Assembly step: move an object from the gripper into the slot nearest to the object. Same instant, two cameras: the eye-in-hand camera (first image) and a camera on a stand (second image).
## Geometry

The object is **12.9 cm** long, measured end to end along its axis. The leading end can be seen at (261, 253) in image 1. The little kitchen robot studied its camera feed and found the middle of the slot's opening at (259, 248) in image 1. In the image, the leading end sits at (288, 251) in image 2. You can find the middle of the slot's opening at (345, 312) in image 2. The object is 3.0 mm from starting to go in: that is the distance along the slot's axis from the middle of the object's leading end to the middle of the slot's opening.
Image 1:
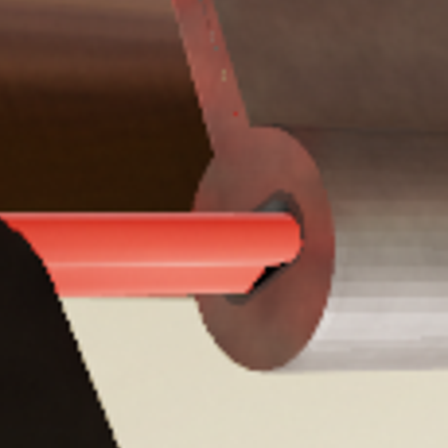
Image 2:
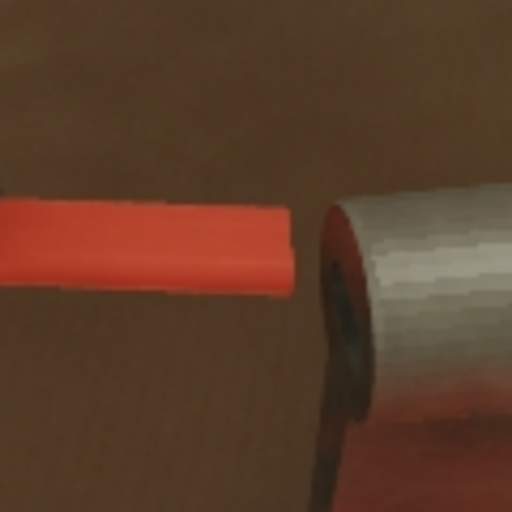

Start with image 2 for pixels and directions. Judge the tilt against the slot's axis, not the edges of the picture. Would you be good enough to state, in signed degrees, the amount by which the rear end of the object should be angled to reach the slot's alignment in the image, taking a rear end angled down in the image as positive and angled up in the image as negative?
+8.0°
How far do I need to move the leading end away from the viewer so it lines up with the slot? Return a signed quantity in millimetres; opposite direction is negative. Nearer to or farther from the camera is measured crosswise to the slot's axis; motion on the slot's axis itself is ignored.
-0.7
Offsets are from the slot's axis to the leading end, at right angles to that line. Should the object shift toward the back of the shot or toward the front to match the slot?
Toward the front
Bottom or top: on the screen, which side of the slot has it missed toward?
top
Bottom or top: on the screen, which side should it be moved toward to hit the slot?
bottom
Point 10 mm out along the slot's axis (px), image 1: (112, 247)
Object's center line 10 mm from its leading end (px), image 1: (125, 254)
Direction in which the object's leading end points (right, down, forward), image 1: [0.74, 0.02, 0.67]
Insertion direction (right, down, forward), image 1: [0.83, 0.03, 0.56]
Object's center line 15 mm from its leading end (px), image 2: (55, 242)
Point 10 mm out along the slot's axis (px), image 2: (187, 327)
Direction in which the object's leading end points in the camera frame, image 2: [0.99, 0.04, -0.10]
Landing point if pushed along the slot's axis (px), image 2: (335, 246)
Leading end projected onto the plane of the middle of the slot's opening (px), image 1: (305, 253)
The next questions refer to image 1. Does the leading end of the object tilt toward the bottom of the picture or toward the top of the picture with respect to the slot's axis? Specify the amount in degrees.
Up, 0.6 deg
